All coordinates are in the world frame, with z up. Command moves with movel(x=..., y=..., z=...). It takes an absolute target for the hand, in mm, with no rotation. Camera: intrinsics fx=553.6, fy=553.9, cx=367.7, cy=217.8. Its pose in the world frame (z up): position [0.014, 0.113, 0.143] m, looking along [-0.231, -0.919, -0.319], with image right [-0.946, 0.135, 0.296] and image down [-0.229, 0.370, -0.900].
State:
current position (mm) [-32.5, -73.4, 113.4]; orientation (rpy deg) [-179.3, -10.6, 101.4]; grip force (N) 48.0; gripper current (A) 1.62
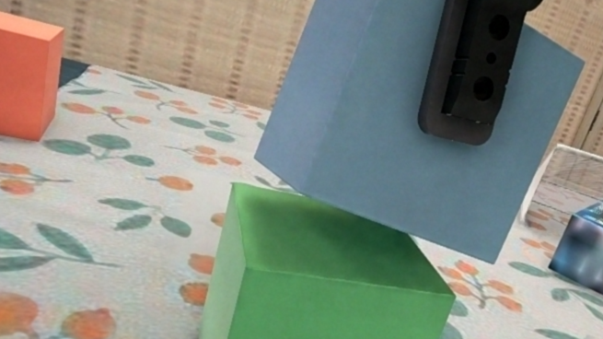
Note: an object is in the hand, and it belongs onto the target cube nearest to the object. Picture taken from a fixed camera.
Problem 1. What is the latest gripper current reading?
1.62 A
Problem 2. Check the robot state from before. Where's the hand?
[-32.5, -73.4, 113.4]
